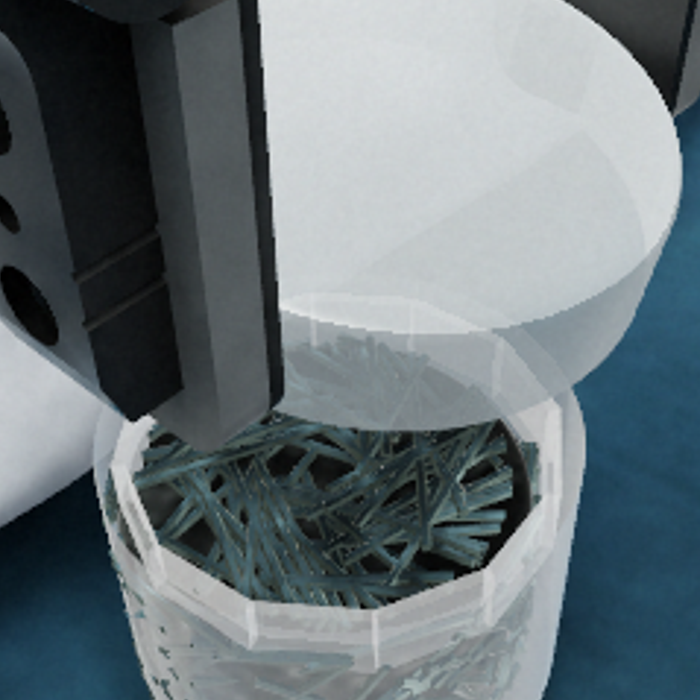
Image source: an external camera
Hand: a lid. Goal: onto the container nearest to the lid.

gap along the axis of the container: 23 mm
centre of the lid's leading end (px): [372, 208]
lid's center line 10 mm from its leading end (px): [386, 126]
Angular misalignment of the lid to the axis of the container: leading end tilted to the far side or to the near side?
far side
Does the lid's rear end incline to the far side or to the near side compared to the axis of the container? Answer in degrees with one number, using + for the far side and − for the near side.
-7
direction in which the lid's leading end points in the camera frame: [-0.13, 0.61, 0.79]
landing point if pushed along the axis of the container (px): [375, 382]
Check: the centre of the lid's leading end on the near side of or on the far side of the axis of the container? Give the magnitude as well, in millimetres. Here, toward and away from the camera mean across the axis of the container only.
far side, 8 mm
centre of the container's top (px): [340, 436]
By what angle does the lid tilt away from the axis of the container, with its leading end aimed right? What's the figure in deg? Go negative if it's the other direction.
-8
